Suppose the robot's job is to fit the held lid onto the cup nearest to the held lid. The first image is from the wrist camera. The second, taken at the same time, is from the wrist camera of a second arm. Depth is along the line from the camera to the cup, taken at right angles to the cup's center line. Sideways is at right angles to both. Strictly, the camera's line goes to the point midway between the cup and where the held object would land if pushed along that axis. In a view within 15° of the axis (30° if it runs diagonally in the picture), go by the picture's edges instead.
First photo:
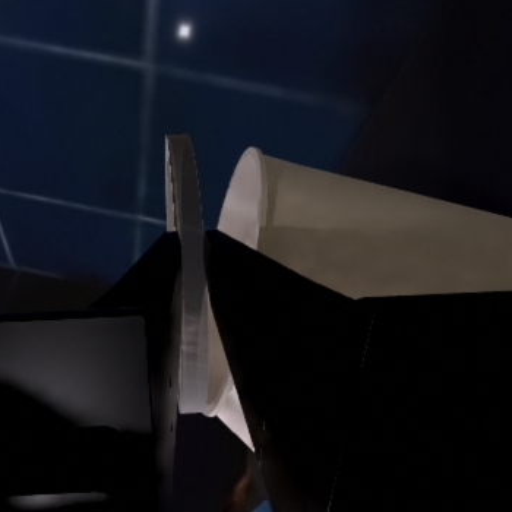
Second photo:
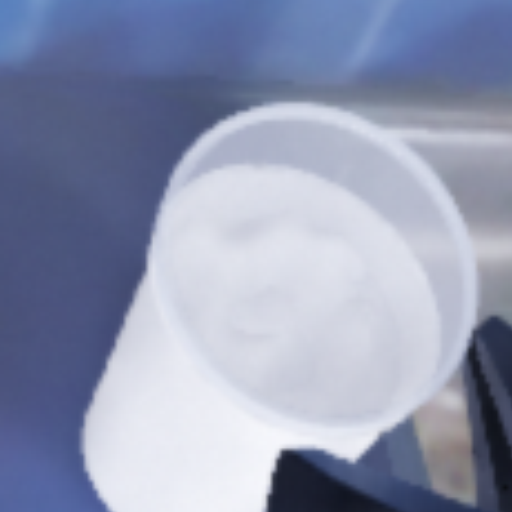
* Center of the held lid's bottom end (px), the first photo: (190, 267)
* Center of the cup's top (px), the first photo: (222, 274)
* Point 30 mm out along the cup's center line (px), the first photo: (155, 261)
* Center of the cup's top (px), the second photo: (302, 291)
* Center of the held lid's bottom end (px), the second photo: (317, 266)
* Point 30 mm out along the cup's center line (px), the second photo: (338, 240)
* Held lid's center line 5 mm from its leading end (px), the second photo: (322, 260)
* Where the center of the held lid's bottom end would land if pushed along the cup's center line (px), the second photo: (301, 289)
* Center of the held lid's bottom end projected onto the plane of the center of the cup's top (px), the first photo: (222, 273)
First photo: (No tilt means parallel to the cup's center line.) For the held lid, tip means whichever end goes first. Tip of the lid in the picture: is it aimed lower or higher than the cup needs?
higher
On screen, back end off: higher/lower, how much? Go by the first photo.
Lower, 14°
